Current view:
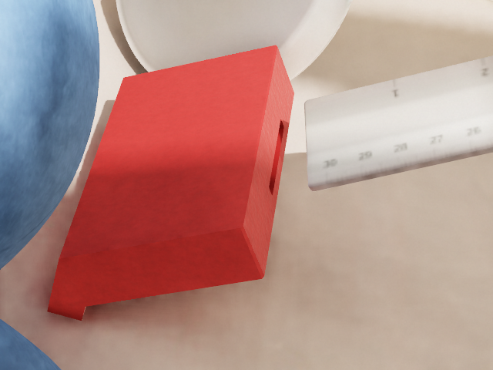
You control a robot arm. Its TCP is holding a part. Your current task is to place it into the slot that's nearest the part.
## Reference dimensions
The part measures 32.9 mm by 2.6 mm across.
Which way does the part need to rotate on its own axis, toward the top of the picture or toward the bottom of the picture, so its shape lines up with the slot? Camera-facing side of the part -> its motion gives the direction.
Up

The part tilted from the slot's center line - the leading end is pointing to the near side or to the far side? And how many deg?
Near side, 3°

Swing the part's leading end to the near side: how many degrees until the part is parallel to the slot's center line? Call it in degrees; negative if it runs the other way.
-3

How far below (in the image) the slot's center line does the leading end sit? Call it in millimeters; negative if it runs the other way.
-1.4

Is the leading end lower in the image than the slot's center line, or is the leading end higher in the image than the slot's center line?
Higher

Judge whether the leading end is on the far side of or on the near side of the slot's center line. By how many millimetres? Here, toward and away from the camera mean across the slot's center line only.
Near side, 12.3 mm

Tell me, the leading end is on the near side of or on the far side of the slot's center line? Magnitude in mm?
Near side, 12.3 mm

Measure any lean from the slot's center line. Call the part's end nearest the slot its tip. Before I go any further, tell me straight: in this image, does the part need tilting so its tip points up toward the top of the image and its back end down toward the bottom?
Yes

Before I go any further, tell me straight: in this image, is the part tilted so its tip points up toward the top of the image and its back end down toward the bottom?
No
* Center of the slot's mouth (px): (276, 156)
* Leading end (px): (306, 145)
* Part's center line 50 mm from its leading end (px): (481, 105)
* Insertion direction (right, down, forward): [-0.94, 0.17, 0.29]
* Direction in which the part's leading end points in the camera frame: [-0.95, 0.21, 0.25]
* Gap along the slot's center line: 12.5 mm
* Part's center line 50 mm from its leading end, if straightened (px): (482, 112)
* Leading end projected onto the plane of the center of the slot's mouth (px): (264, 153)
